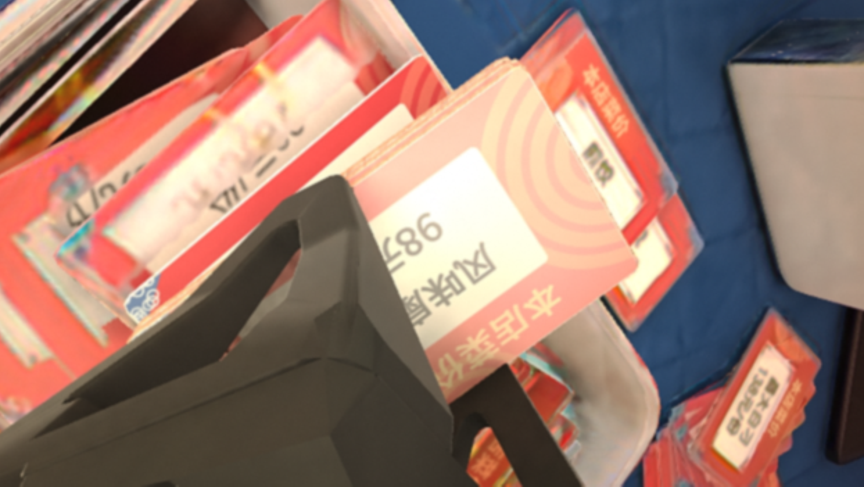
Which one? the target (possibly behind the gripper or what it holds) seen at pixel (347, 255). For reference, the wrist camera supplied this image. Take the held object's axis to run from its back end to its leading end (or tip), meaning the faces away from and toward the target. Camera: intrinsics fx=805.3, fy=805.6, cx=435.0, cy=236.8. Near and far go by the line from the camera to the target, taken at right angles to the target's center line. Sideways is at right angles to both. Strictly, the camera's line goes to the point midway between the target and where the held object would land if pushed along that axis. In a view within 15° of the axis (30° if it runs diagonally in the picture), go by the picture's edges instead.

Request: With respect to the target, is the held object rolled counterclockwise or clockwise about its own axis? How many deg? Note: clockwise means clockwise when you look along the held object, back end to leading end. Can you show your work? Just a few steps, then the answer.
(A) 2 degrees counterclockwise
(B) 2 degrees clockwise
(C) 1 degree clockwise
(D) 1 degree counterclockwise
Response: Across its leading end, its midline runs from (223, 413) to (571, 159)
Matched to the target, that would run from (217, 407) to (574, 166)
So it's rolled about 2° counterclockwise
So: A
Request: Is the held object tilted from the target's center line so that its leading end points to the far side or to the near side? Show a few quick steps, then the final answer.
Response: Leading end at (396, 287)
10 mm back along its center line: (408, 310)
If it were straight, that would be at (420, 299)
The difference has a component of 4.0 px to the near side
At about 4.05 px/mm, that's 4.0 / 4.05 = 1.0 mm
Its back end leans asin(1.0 / 10) = 6° that way, so its leading end points to the far side
So: Far side
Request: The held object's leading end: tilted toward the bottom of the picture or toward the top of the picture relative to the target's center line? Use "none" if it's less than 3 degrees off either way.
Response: Up
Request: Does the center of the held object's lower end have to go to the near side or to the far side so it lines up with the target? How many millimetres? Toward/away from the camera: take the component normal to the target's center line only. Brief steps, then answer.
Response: Leading end at (396, 287), target at (347, 255)
Gap along the axis ≈ 24.1 mm
Pushed straight on, it lands at (348, 260)
Its miss has a component of 2.9 px to the far side
Scale that way ≈ 3.69 px/mm
Offset = 2.9 / 3.69 = 0.8 mm
So: 0.8 mm to the near side
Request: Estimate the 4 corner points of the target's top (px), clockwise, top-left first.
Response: (116, 304), (423, 46), (524, 218), (273, 462)
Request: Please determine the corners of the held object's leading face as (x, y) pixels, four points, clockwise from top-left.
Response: (129, 328), (507, 50), (624, 252), (303, 485)
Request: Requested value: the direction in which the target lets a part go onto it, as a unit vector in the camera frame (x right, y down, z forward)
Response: [-0.52, -0.21, 0.83]
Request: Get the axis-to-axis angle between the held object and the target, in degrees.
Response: 18
